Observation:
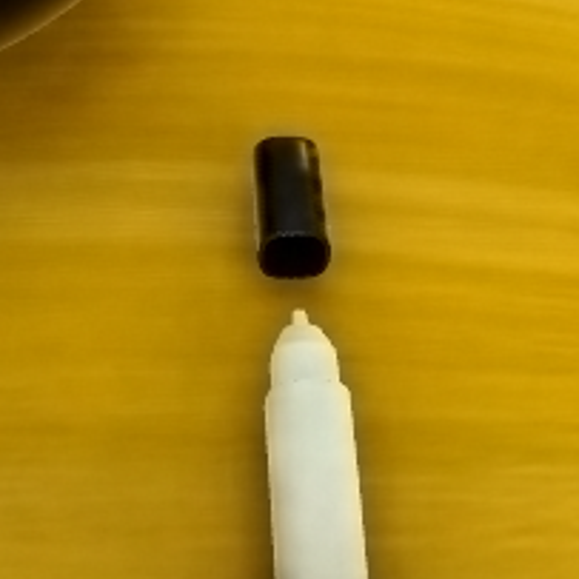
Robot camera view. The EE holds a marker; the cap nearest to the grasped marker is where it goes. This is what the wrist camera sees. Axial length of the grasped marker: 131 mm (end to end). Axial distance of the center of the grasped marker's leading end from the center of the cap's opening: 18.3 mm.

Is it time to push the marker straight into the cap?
Yes. It's lined up and straight, so guide it straight in.

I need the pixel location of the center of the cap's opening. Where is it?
(294, 256)

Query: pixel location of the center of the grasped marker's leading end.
(298, 311)

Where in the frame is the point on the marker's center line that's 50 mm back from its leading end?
(315, 506)

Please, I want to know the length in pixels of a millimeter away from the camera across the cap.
2.7

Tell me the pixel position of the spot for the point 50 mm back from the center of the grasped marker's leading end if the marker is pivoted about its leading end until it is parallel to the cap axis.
(313, 508)
